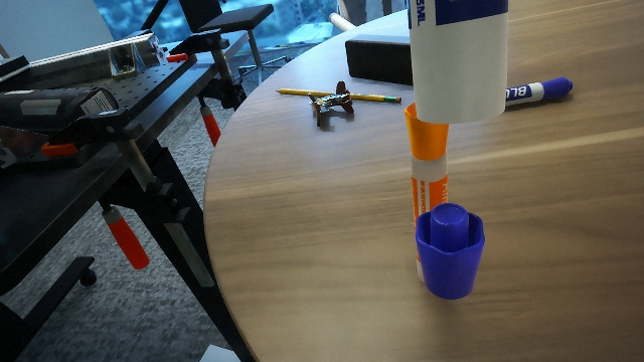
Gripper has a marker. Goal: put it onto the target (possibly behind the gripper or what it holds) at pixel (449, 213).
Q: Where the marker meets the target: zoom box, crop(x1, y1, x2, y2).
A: crop(294, 0, 644, 350)
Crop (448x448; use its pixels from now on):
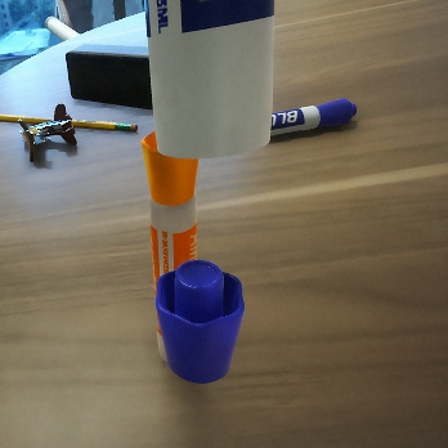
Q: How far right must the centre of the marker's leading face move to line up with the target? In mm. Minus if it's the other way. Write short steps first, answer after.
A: Lower end at (211, 144), target at (198, 273)
Gap along the axis ≈ 33.9 mm
Pushed straight on, it lands at (207, 293)
Its miss has a component of 8.9 px right
Scale that way ≈ 5.08 px/mm
Offset = 8.9 / 5.08 = 1.8 mm
=> -1.8
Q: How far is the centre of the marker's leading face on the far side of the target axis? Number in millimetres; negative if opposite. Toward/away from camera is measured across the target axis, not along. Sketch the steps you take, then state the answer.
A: Lower end at (211, 144), target at (198, 273)
Gap along the axis ≈ 33.9 mm
Pushed straight on, it lands at (207, 293)
Its miss has a component of 19.1 px to the near side
Scale that way ≈ 3.34 px/mm
Offset = 19.1 / 3.34 = 5.7 mm
=> -5.7
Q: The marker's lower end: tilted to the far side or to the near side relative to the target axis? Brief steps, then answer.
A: If it were straight, the marker would be seen about 62° from end-on
It's seen about 76° from end-on
Its back end leans 76 - 62 = 14° to the far side, so its lower end points to the near side
=> near side
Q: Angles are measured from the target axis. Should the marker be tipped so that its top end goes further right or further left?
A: right
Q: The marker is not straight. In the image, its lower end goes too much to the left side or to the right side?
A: right
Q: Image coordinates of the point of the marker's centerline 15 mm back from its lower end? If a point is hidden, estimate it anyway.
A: (208, 45)
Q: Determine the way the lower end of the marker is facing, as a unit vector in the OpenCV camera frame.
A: [0.17, 0.91, 0.37]
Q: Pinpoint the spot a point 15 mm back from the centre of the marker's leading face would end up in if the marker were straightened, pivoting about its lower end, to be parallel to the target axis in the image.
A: (214, 49)
